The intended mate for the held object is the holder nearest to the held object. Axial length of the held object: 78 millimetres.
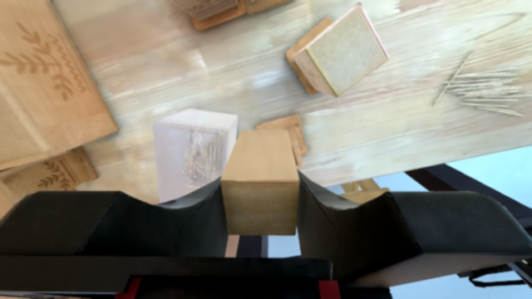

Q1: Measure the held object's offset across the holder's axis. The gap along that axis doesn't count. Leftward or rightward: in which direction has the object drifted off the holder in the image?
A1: Leftward
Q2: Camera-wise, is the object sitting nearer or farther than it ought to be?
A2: nearer
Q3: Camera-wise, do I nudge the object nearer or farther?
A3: farther
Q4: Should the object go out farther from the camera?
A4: Yes
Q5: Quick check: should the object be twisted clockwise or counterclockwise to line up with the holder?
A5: counterclockwise
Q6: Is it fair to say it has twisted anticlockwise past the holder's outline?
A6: No
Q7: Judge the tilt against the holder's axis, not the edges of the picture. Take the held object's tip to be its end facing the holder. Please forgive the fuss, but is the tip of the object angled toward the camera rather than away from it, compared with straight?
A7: Yes
